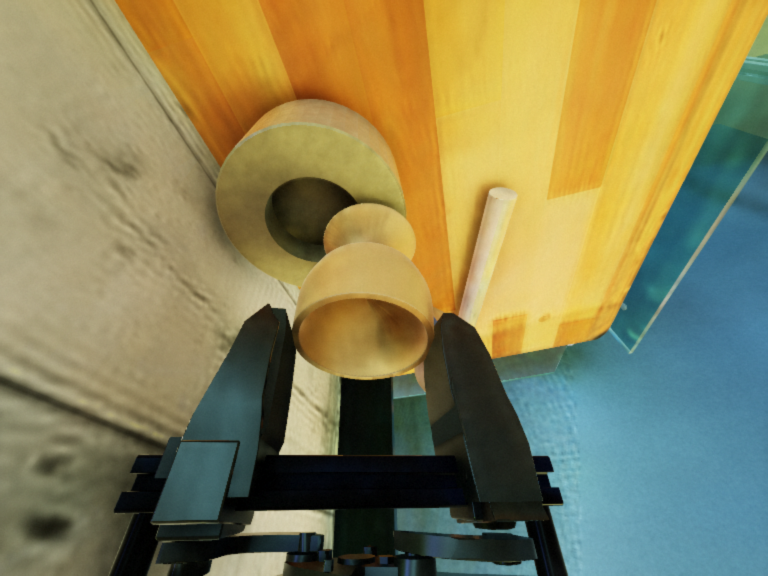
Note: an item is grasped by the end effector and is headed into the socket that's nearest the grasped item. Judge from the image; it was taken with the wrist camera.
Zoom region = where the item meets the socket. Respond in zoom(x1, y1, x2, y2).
zoom(190, 90, 480, 380)
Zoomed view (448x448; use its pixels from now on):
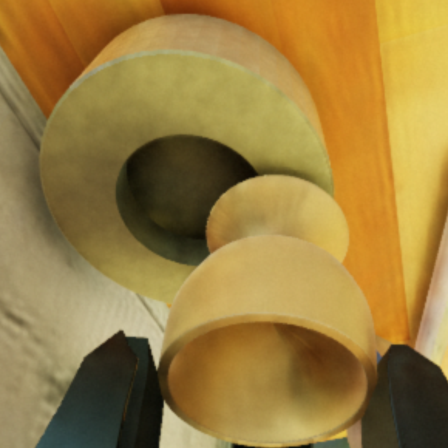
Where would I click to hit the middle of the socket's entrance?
(194,207)
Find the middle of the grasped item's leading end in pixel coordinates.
(278,237)
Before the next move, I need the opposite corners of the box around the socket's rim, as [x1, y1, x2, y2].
[115, 134, 268, 266]
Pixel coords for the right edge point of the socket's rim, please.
(268,214)
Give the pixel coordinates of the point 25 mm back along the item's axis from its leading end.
(274,290)
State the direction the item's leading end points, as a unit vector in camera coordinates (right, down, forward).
[0.00, -0.68, 0.73]
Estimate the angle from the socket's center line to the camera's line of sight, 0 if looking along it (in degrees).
33
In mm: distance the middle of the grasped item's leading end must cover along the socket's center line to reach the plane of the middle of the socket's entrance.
2.9 mm
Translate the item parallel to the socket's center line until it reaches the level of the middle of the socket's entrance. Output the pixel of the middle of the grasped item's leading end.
(277,231)
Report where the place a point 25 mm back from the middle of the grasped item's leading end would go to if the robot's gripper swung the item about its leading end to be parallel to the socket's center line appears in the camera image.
(281,291)
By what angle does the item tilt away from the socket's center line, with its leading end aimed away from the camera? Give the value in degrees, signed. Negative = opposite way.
0
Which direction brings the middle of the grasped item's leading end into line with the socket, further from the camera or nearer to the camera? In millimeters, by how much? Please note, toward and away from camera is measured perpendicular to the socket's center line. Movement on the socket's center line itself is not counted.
5.7 mm nearer
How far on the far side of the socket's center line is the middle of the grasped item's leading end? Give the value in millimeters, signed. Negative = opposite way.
+5.7
